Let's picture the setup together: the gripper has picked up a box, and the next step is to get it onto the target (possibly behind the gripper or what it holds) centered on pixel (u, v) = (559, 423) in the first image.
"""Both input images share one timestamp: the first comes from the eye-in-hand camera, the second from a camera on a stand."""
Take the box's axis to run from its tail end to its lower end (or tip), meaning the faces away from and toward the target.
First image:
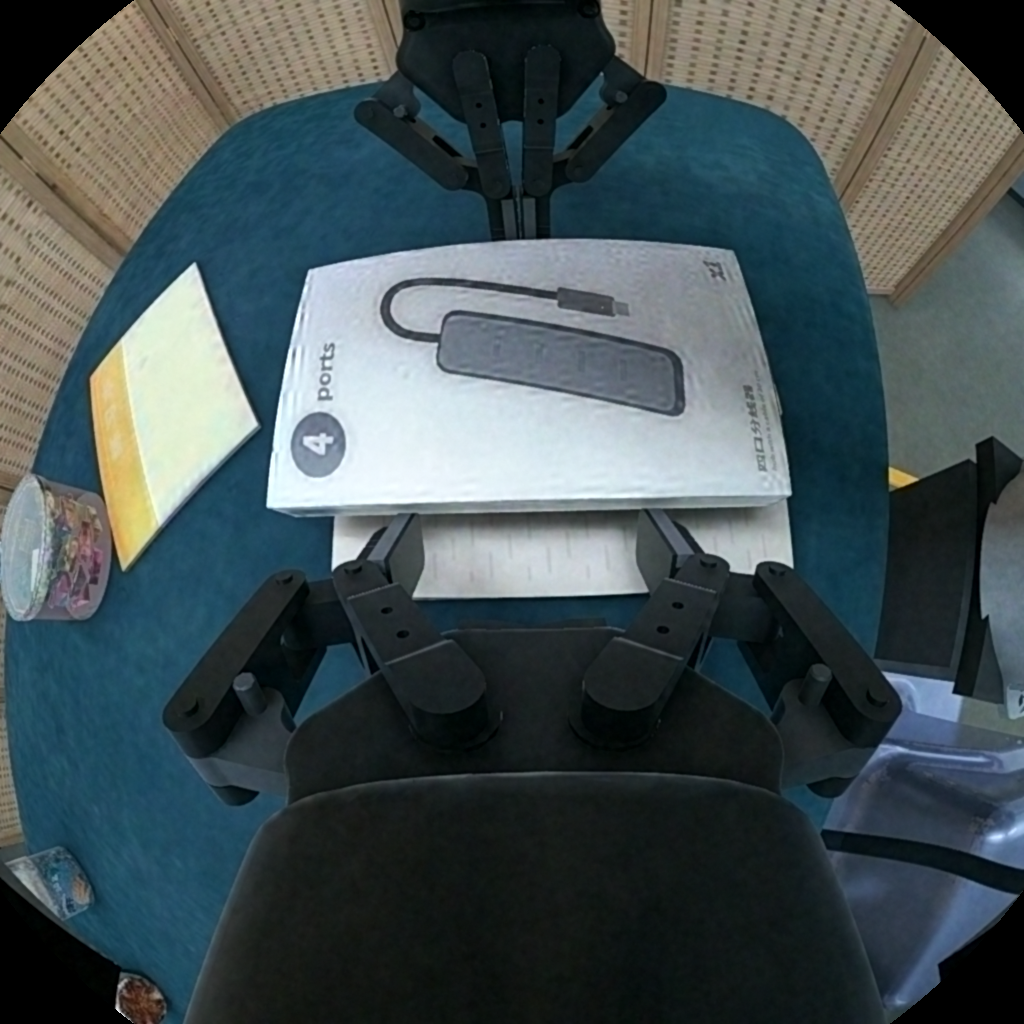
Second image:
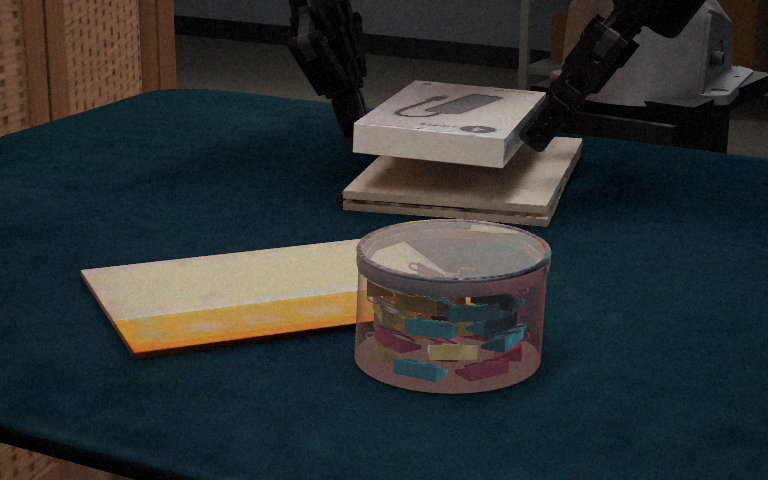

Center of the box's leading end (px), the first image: (530, 375)
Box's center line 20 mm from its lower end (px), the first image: (528, 349)
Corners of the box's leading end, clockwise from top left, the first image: (327, 294), (728, 280), (774, 506), (295, 517)
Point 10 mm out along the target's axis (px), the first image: (559, 414)
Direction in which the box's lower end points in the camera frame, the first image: [0.06, 0.16, 0.98]
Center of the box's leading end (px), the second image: (455, 133)
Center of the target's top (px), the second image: (471, 162)
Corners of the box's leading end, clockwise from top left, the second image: (351, 152), (415, 104), (545, 117), (502, 168)
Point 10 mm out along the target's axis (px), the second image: (471, 150)
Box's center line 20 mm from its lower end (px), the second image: (456, 108)
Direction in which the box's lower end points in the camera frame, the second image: [-0.05, 0.96, 0.29]
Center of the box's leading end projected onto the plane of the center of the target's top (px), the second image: (454, 164)
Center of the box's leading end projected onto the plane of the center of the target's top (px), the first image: (533, 401)

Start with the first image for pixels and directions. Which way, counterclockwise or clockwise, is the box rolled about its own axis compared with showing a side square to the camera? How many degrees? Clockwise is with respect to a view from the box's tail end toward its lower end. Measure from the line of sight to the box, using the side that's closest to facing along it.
Clockwise, 1 deg

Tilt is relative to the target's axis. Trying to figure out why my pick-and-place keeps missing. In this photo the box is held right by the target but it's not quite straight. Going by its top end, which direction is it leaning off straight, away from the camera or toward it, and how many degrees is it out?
Toward the camera, 2°

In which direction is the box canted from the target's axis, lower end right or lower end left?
Left

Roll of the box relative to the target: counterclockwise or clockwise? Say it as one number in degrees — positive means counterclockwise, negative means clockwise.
0

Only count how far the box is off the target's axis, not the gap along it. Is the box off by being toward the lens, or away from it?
Away from the lens, 11.4 mm.

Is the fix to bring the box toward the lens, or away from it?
Toward the lens, 11.4 mm.

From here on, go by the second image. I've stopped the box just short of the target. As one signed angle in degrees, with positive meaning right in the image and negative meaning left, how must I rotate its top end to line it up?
-2°

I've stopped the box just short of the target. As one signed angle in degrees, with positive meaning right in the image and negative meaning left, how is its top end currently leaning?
2°
